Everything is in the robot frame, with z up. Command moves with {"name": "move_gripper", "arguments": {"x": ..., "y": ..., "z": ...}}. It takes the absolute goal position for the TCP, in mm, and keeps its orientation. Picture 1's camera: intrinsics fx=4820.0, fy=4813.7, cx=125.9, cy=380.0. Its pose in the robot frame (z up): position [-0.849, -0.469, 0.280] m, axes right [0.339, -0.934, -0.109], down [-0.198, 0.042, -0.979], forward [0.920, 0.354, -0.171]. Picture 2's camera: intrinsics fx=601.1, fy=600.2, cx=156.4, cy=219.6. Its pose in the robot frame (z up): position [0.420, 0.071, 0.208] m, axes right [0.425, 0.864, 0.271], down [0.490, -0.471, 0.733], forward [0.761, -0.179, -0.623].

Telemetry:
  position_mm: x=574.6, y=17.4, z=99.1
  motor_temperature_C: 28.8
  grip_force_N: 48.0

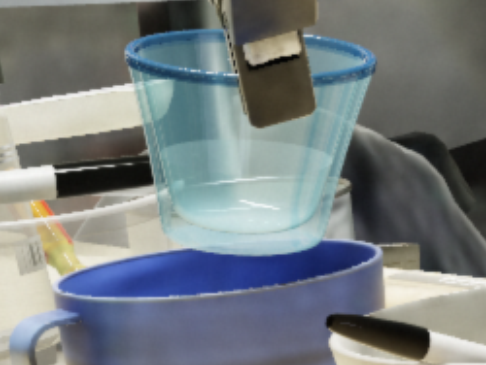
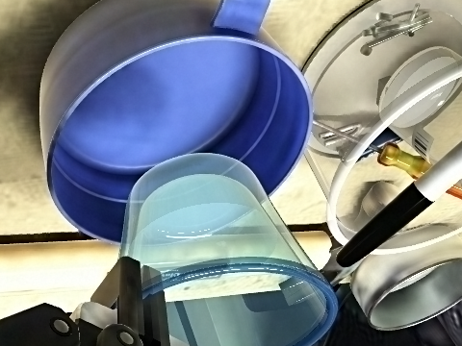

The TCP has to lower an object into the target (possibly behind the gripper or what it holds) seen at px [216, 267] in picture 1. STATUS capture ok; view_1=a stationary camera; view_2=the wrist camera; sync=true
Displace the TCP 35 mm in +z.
{"name": "move_gripper", "arguments": {"x": 574.6, "y": 17.4, "z": 134.1}}
